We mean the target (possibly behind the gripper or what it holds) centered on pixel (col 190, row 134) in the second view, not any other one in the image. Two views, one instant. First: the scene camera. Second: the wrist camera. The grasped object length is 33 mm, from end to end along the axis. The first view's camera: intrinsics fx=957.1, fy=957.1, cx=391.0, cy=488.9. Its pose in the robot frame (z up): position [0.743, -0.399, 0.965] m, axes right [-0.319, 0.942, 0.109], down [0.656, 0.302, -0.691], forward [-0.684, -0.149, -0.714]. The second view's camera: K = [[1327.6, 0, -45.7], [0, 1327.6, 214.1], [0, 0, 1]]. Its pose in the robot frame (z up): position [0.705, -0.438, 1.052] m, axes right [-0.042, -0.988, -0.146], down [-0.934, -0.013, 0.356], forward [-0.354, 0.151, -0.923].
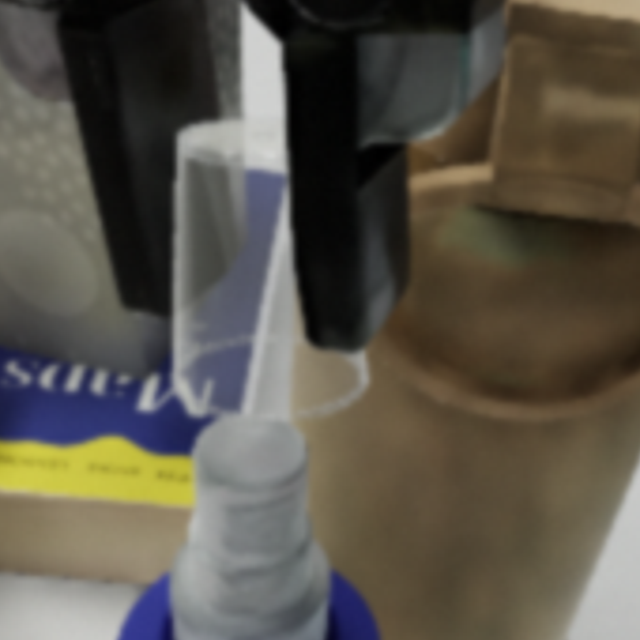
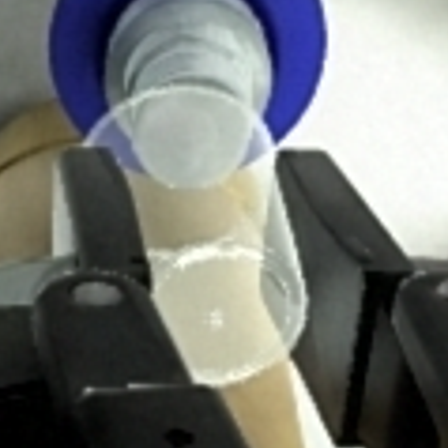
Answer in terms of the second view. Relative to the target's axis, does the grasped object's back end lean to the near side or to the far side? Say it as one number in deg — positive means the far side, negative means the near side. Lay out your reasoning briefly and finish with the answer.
Leading end at [174, 172]
30 mm back along its center line: [212, 303]
If it were straight, that would be at [176, 256]
The difference has a component of 51.4 px to the far side
At about 7.79 px/mm, that's 51.4 / 7.79 = 6.6 mm
Its back end leans asin(6.6 / 30) = 13° that way, so its leading end points to the near side
Answer: 13
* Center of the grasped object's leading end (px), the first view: [271, 378]
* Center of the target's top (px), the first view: [251, 449]
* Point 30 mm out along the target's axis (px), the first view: [252, 282]
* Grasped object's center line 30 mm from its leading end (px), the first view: [263, 160]
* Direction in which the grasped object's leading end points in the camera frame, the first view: [-0.04, 0.85, 0.52]
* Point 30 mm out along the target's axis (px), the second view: [195, 206]
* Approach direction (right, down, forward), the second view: [0.15, -0.36, 0.92]
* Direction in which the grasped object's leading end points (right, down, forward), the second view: [-0.01, -0.54, 0.84]
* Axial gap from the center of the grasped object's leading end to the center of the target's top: 14.0 mm
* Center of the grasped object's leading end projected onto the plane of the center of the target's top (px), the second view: [173, 141]
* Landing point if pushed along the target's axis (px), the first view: [269, 449]
